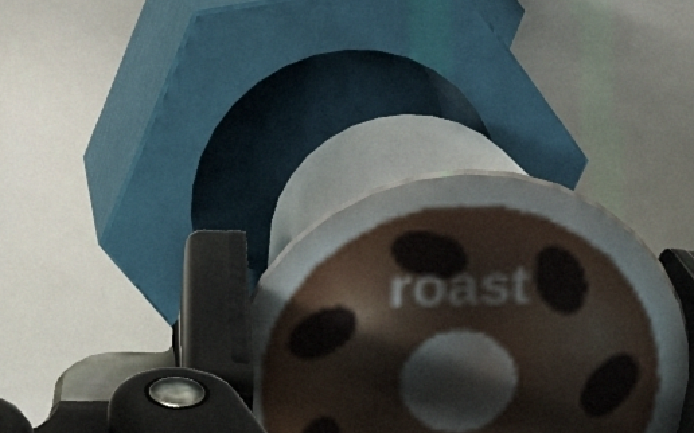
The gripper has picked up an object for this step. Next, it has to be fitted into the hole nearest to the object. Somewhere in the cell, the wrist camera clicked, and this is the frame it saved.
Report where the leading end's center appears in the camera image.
(400, 236)
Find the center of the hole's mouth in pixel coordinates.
(346, 203)
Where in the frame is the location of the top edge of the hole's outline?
(353, 49)
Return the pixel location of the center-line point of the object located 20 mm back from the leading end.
(423, 297)
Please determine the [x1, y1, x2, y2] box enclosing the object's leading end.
[271, 112, 531, 353]
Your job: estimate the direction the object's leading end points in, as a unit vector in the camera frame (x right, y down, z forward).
[0.02, -0.34, 0.94]
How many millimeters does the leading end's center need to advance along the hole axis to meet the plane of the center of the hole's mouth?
3.8 mm
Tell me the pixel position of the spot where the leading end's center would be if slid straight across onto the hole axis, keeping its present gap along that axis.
(353, 212)
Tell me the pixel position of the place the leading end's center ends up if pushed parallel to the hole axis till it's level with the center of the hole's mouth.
(393, 227)
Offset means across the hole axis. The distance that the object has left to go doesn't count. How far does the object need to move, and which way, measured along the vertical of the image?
3.8 mm toward the top
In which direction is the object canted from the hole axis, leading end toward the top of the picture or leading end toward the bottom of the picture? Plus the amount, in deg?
2° up
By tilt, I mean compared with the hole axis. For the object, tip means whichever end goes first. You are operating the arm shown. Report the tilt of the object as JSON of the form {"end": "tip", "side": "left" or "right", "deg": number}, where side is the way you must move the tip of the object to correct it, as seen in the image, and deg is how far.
{"end": "tip", "side": "left", "deg": 7}
